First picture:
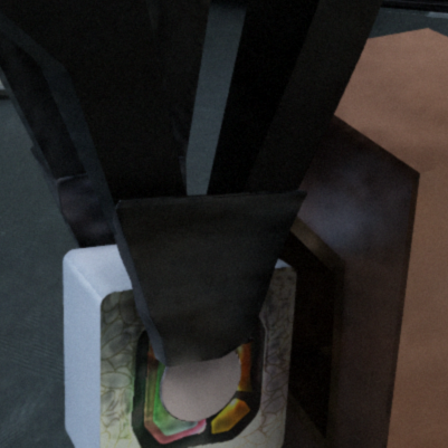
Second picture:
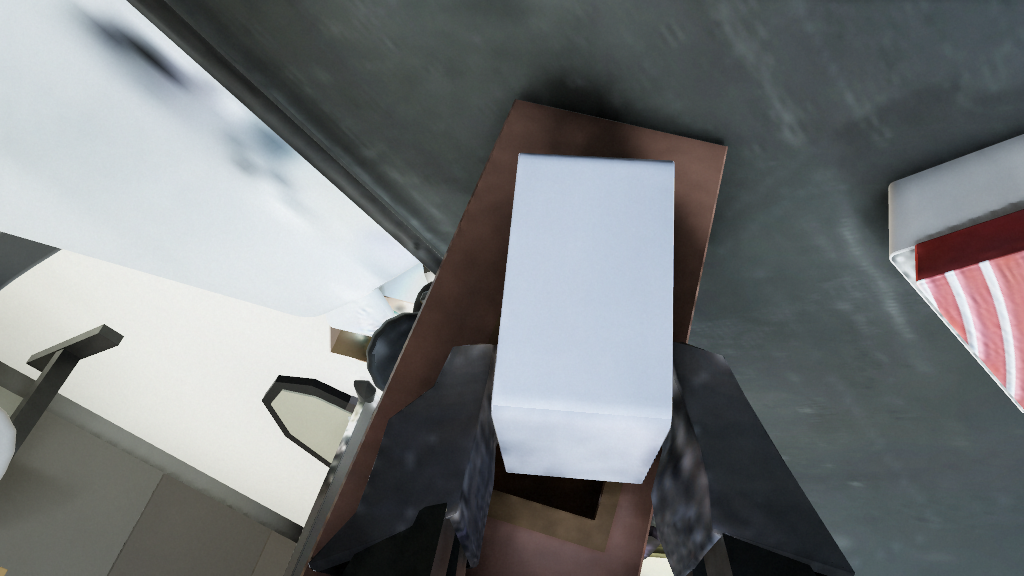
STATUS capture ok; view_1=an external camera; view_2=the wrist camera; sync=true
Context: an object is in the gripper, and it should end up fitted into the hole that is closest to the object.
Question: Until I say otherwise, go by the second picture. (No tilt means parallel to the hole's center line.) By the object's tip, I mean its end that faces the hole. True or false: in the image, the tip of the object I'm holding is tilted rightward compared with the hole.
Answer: True
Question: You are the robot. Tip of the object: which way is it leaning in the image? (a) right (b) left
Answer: a
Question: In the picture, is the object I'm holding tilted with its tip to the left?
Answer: No
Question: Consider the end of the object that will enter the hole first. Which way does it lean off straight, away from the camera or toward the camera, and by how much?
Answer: Away from the camera, 10°
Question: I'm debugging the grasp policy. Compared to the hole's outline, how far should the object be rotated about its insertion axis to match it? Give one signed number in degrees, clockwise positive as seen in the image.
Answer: 11°
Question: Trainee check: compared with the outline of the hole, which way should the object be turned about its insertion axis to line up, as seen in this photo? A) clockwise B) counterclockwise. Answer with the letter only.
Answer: A
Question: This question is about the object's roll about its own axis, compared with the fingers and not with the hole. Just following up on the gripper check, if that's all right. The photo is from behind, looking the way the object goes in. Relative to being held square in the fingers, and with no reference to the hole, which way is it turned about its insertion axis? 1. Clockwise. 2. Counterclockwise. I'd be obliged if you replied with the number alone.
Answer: 1
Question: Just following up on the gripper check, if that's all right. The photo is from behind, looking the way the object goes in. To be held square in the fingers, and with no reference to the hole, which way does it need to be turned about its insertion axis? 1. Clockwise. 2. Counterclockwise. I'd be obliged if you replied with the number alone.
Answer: 2
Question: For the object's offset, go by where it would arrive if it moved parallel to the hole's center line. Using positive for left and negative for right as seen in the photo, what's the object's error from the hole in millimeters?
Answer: -3.3 mm
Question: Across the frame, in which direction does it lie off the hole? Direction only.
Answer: right
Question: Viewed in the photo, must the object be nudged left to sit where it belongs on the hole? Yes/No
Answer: Yes
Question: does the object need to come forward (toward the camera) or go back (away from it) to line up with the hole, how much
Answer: forward, 2.0 mm
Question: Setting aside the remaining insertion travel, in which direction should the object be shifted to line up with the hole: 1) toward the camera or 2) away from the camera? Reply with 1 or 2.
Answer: 1
